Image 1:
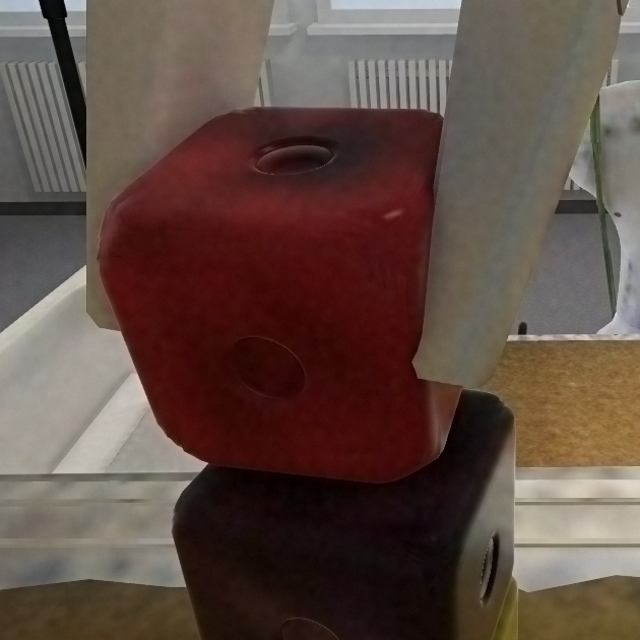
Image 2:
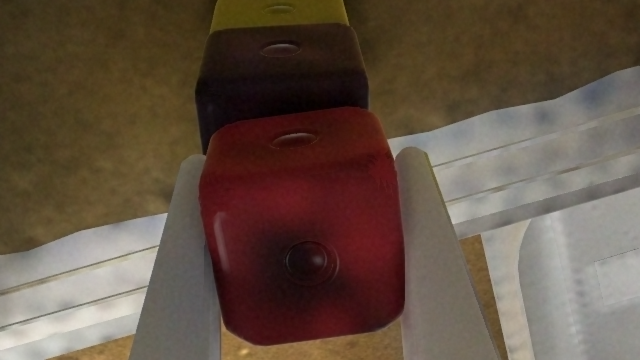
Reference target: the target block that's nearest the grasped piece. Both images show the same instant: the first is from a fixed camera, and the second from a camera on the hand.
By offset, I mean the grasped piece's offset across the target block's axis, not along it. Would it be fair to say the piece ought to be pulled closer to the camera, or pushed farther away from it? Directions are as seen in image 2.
pulled
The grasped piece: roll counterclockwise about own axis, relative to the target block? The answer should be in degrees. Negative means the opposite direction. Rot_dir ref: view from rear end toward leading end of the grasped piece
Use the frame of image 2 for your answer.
5
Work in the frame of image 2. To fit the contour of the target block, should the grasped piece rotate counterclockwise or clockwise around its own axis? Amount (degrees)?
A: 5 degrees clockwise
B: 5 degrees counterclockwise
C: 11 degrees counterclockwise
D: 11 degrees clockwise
A
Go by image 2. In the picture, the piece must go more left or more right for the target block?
More left
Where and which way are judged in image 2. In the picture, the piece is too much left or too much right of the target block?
Too much right
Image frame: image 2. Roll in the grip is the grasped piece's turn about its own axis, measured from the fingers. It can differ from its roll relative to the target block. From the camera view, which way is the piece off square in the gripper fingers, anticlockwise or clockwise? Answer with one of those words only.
anticlockwise
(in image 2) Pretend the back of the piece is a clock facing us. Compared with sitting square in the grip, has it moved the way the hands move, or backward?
It has moved backward, 6°.
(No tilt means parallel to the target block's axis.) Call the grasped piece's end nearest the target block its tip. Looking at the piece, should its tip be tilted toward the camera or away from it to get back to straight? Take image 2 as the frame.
toward
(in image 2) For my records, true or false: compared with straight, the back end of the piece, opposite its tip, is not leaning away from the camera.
True
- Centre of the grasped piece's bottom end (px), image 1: (340, 391)
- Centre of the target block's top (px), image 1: (356, 440)
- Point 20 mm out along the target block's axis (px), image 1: (343, 301)
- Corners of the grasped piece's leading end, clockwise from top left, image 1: (274, 314), (483, 328), (432, 498), (168, 468)
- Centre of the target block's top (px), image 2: (285, 159)
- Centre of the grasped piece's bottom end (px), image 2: (303, 185)
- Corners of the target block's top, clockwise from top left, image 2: (194, 89), (364, 80), (366, 221), (214, 230)
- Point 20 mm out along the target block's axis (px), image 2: (285, 211)
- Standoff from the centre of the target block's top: 4.3 mm
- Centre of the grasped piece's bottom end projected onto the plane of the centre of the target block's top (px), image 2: (303, 174)
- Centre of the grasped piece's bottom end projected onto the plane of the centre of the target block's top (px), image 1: (343, 418)
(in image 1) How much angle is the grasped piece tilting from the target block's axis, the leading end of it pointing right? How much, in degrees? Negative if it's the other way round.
4
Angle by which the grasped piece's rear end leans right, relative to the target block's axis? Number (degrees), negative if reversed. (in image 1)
-4
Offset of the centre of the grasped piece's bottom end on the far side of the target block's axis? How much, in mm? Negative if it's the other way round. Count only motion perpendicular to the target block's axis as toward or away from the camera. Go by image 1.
5.1
